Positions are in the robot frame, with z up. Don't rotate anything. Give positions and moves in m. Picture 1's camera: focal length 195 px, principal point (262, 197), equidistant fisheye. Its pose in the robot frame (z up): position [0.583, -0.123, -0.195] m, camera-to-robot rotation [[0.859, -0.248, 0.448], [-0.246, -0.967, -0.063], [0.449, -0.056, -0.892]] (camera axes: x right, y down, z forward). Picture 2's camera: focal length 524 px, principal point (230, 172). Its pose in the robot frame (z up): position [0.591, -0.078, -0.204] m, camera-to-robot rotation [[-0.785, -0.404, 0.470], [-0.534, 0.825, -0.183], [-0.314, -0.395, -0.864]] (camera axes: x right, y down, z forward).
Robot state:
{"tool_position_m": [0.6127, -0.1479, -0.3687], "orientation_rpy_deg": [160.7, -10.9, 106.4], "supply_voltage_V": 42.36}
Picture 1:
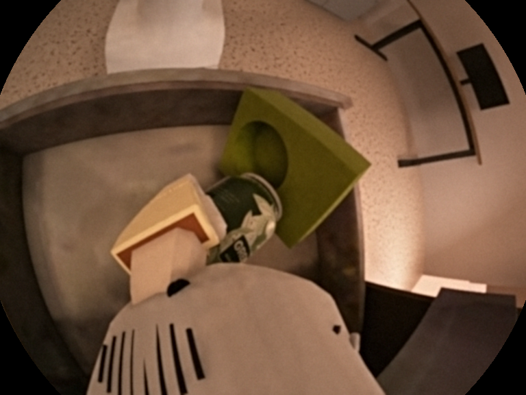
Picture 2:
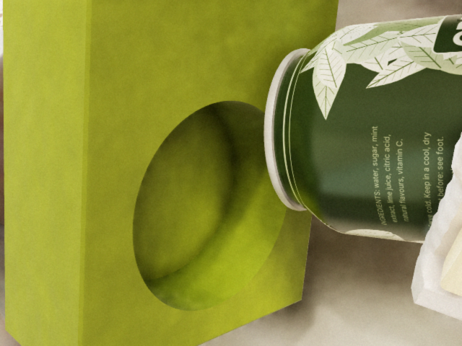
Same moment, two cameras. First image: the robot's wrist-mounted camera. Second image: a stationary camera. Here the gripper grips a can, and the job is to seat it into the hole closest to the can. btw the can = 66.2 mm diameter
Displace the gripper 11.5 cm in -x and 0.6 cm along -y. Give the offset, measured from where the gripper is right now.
[-0.1150, -0.0060, 0.0000]
